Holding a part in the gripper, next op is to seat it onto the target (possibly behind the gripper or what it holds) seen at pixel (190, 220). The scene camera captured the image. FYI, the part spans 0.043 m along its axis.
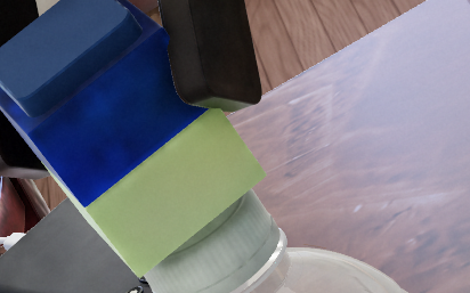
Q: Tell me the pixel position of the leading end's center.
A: [175, 199]
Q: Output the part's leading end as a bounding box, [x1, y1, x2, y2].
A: [87, 125, 268, 279]
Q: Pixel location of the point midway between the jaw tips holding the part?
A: [122, 147]
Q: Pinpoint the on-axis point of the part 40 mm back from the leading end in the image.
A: [64, 50]
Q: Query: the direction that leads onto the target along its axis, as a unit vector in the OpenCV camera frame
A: [0.48, 0.77, 0.42]
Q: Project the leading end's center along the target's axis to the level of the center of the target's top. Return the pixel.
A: [189, 221]
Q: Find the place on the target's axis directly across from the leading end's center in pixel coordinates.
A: [176, 198]
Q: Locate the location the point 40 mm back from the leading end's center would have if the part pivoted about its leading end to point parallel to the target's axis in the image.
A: [69, 35]
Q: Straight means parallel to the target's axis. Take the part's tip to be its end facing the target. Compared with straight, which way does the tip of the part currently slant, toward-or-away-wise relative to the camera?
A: Away from the camera
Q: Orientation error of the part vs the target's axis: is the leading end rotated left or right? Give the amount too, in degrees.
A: Right, 3°
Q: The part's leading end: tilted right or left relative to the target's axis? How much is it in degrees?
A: Right, 3°
